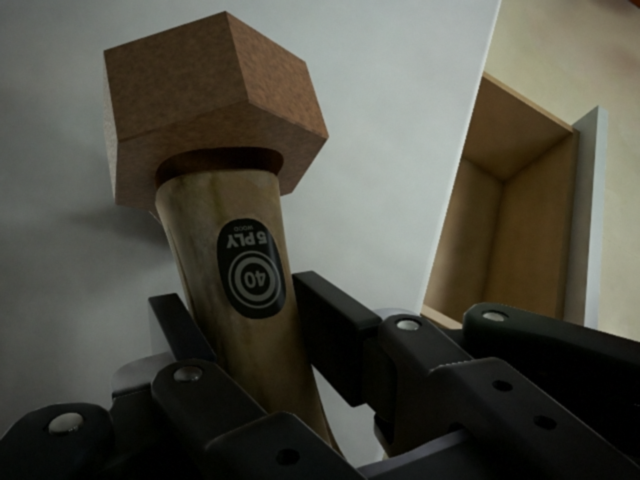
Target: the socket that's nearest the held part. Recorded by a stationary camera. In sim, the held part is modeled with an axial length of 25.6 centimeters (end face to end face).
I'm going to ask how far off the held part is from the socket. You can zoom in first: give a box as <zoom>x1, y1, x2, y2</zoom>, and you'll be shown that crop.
<zoom>70, 140, 400, 470</zoom>
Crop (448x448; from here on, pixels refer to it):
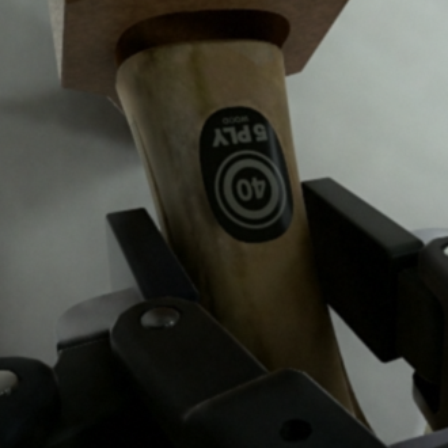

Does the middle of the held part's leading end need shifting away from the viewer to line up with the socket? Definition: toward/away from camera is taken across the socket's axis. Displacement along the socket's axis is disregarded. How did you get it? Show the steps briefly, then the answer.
Leading end at [200, 64], socket at [205, 44]
Gap along the axis ≈ 3.0 mm
Pushed straight in, it lands at [197, 51]
Its miss has a component of 5.8 px away from the viewer
Scale that way ≈ 2.33 px/mm
Offset = 5.8 / 2.33 = 2.5 mm
Answer: no

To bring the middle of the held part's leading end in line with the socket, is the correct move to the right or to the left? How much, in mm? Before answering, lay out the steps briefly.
Leading end at [200, 64], socket at [205, 44]
Gap along the axis ≈ 3.0 mm
Pushed straight in, it lands at [197, 51]
Its miss has a component of 9.0 px to the left
Scale that way ≈ 4.9 px/mm
Offset = 9.0 / 4.9 = 1.8 mm
Answer: 1.8 mm right

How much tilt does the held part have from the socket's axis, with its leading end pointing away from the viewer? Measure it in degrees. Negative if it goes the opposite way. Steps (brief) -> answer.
Leading end at [200, 64]
50 mm back along its center line: [250, 304]
If it were straight, that would be at [254, 302]
The difference has a component of 0.7 px away from the viewer
At about 0.68 px/mm, that's 0.7 / 0.68 = 1.0 mm
Its rear end leans asin(1.0 / 50) = 1° that way, so its leading end points toward the viewer
Answer: -1

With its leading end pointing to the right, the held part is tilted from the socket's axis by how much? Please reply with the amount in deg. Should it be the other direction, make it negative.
+1

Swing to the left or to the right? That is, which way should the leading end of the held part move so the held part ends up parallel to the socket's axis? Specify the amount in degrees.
1° left
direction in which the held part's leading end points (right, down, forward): [-0.25, -0.92, 0.30]
